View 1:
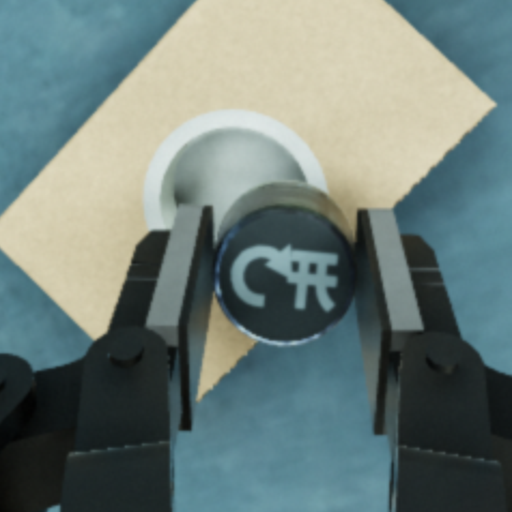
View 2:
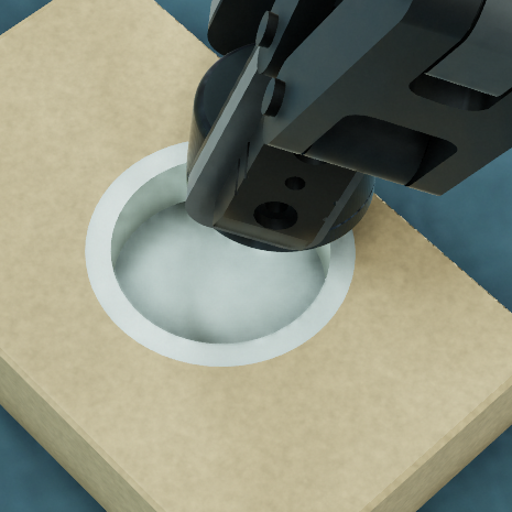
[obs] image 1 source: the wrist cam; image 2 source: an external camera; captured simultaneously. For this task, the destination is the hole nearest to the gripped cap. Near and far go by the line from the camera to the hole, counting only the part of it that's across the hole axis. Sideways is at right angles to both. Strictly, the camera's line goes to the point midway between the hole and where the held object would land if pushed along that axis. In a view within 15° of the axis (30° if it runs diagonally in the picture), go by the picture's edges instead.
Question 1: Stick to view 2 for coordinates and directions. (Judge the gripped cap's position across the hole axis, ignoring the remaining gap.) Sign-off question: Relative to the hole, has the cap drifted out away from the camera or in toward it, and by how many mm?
Out away from the camera, 12 mm
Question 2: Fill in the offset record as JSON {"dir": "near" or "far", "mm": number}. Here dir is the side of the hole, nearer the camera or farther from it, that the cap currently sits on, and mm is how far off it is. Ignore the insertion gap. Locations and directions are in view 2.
{"dir": "far", "mm": 12}
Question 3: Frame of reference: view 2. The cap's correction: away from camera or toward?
Toward the camera.
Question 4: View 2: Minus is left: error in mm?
9 mm
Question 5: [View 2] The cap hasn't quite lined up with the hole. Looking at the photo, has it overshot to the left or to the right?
It has overshot to the right.
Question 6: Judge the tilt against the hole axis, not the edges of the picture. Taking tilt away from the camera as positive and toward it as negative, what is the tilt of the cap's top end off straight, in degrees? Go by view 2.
+6°
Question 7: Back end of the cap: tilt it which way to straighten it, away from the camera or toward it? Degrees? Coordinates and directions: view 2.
Toward the camera, 6°
